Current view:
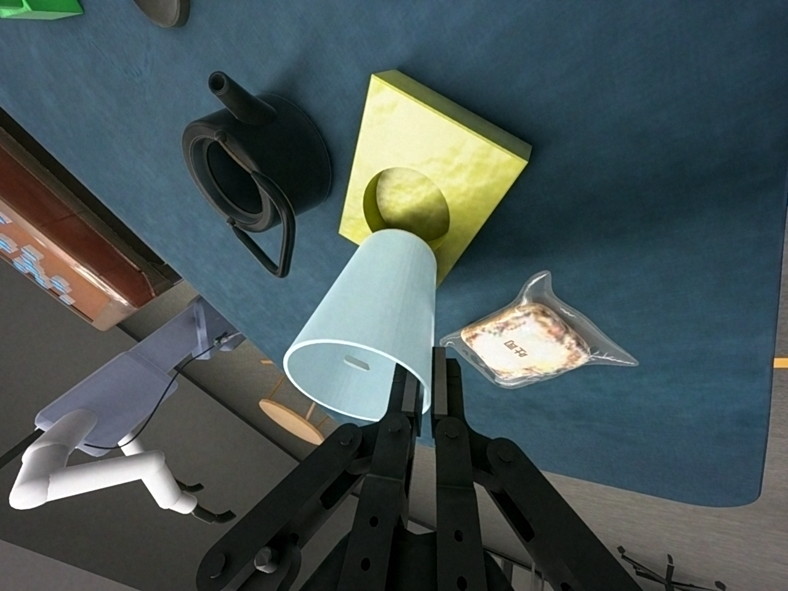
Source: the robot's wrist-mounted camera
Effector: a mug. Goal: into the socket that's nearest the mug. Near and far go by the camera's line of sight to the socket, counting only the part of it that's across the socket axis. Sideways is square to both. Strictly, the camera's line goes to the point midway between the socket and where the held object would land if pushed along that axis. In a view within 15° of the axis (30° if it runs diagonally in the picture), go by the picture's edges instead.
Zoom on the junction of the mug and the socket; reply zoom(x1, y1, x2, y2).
zoom(220, 120, 540, 440)
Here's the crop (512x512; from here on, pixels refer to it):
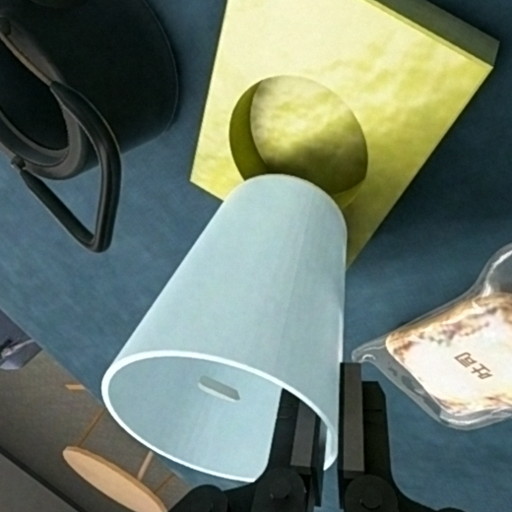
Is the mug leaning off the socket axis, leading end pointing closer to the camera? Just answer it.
no
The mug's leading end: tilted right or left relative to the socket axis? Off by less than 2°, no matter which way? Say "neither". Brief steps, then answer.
Leading end at (282, 231)
50 mm back along its center line: (258, 304)
If it were straight, that would be at (233, 299)
The difference has a component of 22.1 px right
At about 2.44 px/mm, that's 22.1 / 2.44 = 9.1 mm
Its back end leans asin(9.1 / 50) = 10° that way, so its leading end points left
Final answer: left
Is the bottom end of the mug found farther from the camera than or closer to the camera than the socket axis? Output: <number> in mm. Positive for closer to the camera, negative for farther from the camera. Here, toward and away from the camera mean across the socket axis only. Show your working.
Leading end at (282, 231), socket at (294, 153)
Gap along the axis ≈ 11.4 mm
Pushed straight in, it lands at (291, 218)
Its miss has a component of 52.1 px farther from the camera
Scale that way ≈ 1.68 px/mm
Offset = 52.1 / 1.68 = 31.0 mm
Final answer: -31.0
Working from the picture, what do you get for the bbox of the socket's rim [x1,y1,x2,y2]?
[228, 74, 368, 217]
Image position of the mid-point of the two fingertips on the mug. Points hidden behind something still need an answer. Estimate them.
(333, 396)
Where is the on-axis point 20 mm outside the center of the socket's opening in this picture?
(276, 175)
